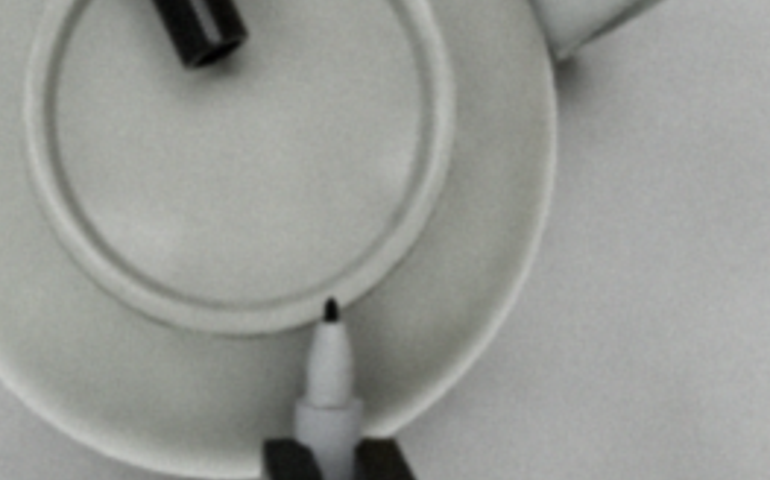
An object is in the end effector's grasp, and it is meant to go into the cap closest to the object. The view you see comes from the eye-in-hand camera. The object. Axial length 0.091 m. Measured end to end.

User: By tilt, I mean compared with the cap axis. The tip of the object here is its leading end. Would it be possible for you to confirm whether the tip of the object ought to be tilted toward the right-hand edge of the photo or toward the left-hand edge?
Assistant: It ought to be tilted toward the left-hand edge.
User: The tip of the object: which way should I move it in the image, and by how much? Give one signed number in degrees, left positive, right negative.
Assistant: 26°
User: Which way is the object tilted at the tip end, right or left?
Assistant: Right
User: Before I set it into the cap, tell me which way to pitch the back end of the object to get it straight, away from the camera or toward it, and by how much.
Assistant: Toward the camera by 7°
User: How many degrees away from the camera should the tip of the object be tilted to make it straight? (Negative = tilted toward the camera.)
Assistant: 7°
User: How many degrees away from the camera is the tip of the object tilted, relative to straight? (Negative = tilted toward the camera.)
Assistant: -7°
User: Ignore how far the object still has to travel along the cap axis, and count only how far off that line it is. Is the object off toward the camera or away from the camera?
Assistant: away from the camera
